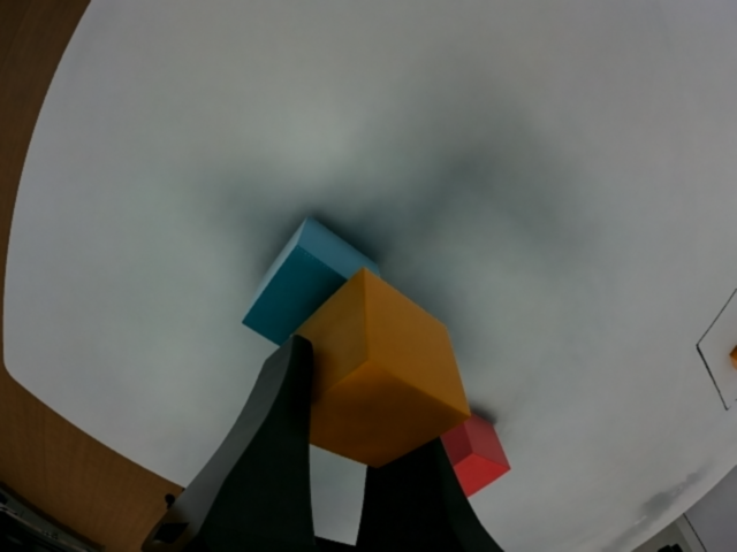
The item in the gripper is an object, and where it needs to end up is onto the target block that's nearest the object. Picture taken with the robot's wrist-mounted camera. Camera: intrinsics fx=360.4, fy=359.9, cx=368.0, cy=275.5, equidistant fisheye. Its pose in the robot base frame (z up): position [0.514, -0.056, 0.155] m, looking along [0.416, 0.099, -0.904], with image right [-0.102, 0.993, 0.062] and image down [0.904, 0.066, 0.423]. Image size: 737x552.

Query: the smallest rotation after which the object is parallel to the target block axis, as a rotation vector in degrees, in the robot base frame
[0, -9, 0]

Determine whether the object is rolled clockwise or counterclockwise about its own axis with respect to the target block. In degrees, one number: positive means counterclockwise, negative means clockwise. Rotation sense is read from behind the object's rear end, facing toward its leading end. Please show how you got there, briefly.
Across its leading end, its midline runs from (323, 302) to (406, 355)
Matched to the target block, that would run from (321, 304) to (408, 354)
So it's rolled about 3° clockwise
Answer: -3

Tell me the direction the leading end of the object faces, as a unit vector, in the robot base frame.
[-0.16, 0.01, -0.99]

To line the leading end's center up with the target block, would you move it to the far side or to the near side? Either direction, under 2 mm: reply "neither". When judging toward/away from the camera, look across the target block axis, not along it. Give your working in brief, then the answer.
Leading end at (367, 331), target block at (311, 316)
Gap along the axis ≈ 8.4 mm
Pushed straight on, it lands at (366, 319)
Its miss has a component of 1.7 px to the far side
Scale that way ≈ 2.27 px/mm
Offset = 1.7 / 2.27 = 0.7 mm
Answer: neither

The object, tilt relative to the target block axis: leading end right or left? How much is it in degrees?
Right, 1°

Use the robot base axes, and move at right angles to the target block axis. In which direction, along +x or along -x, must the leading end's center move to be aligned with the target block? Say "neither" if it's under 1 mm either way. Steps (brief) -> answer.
Move right ≈ -20.7 mm, along [-0.05, 1.00, 0.00]
Move to the far side ≈ -0.7 mm, along [1.00, 0.05, 0.00]
x: -20.7 × -0.05 + -0.7 × 1.0 = 0.3 mm
Answer: neither

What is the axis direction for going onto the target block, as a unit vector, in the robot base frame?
[0.00, 0.00, -1.00]

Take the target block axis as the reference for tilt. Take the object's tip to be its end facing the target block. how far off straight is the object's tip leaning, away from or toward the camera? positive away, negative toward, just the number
-9°

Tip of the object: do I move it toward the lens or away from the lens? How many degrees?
Away from the lens, 9°
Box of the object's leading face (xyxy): [289, 264, 446, 381]
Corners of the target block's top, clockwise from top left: (296, 244), (388, 307), (324, 374), (239, 323)
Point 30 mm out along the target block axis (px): (304, 367)
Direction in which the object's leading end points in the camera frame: [-0.04, -0.56, 0.83]
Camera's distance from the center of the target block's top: 13.5 cm
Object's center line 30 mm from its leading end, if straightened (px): (374, 389)
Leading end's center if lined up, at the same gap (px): (309, 328)
